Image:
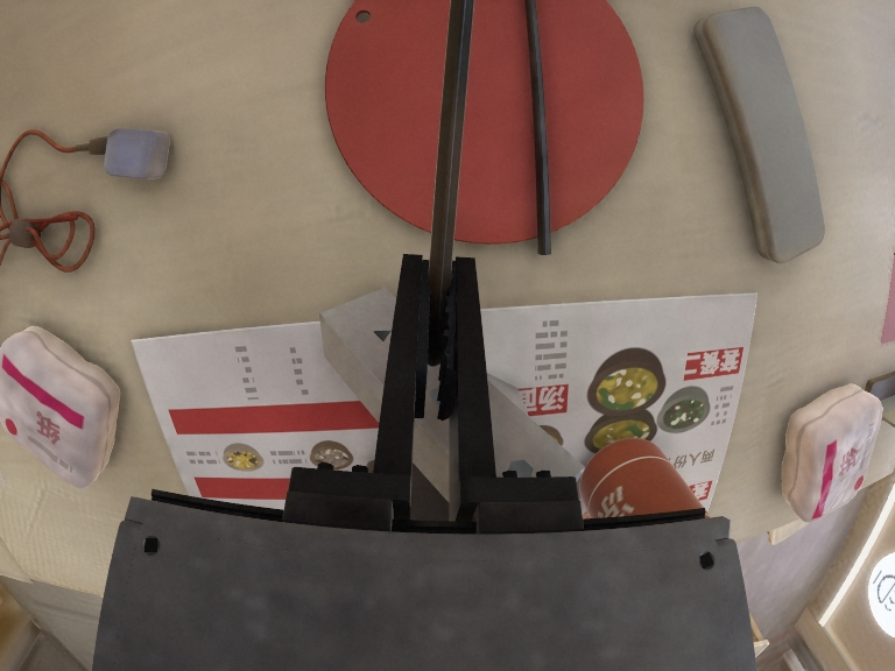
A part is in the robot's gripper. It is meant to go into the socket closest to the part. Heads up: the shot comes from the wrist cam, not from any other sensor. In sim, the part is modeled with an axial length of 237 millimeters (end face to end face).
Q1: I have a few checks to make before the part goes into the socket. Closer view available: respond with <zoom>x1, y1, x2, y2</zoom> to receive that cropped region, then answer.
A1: <zoom>380, 290, 530, 440</zoom>
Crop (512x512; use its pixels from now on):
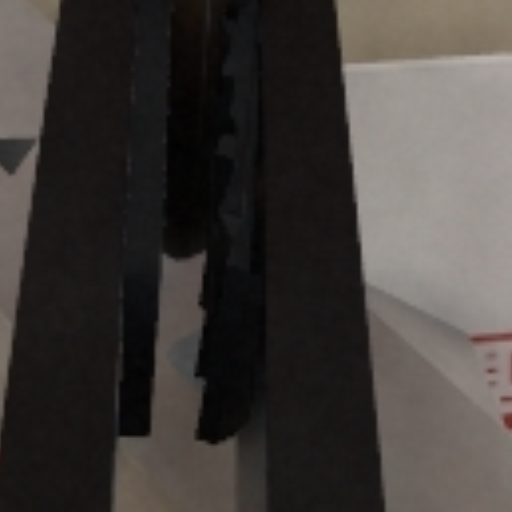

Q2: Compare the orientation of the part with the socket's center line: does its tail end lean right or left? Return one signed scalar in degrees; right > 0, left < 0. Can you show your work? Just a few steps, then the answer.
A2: Leading end at (181, 238)
10 mm back along its center line: (187, 159)
If it were straight, that would be at (189, 167)
The difference has a component of 2.7 px left
At about 10.11 px/mm, that's 2.7 / 10.11 = 0.3 mm
Its tail end leans asin(0.3 / 10) = 2° that way, so its leading end points right
Answer: -2

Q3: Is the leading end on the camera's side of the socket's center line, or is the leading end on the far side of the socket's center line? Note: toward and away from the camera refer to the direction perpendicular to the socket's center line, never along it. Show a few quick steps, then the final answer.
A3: Leading end at (181, 238), socket at (217, 360)
Gap along the axis ≈ 22.5 mm
Pushed straight in, it lands at (167, 377)
Its miss has a component of 23.5 px towards the camera
Scale that way ≈ 6.68 px/mm
Offset = 23.5 / 6.68 = 3.5 mm
Answer: camera's side

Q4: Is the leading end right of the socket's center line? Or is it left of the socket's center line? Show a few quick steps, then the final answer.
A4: Leading end at (181, 238), socket at (217, 360)
Gap along the axis ≈ 22.5 mm
Pushed straight in, it lands at (167, 377)
Its miss has a component of 47.6 px left
Scale that way ≈ 8.77 px/mm
Offset = 47.6 / 8.77 = 5.4 mm
Answer: left

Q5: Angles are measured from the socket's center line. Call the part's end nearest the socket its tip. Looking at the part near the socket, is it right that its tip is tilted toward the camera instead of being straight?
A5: Yes

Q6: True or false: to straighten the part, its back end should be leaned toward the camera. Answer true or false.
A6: true
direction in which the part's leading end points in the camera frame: [-0.08, 0.82, 0.56]
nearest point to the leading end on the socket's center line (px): (236, 221)
